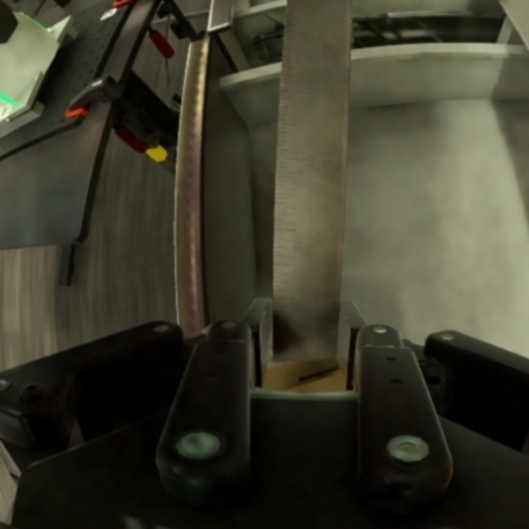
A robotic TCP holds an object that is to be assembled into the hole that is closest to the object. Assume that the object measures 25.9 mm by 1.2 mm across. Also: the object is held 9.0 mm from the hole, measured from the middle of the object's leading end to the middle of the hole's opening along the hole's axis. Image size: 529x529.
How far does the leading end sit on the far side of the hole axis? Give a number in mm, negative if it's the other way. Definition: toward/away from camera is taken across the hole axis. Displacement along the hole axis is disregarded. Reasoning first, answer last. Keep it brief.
Leading end at (304, 360), hole at (331, 370)
Gap along the axis ≈ 9.0 mm
Pushed straight in, it lands at (309, 378)
Its miss has a component of 3.1 px closer to the camera
Scale that way ≈ 1.14 px/mm
Offset = 3.1 / 1.14 = 2.7 mm
Answer: -2.7

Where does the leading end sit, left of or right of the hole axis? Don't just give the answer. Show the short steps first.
Leading end at (304, 360), hole at (331, 370)
Gap along the axis ≈ 9.0 mm
Pushed straight in, it lands at (309, 378)
Its miss has a component of 22.7 px left
Scale that way ≈ 2.4 px/mm
Offset = 22.7 / 2.4 = 9.5 mm
Answer: Left

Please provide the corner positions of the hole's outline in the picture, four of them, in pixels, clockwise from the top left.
(298, 378), (360, 358), (363, 361), (299, 382)

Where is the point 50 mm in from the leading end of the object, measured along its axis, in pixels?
(309, 234)

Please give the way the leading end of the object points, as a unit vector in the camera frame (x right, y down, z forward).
[-0.04, 0.97, 0.22]

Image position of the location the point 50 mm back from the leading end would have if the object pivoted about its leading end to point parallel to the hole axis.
(272, 238)
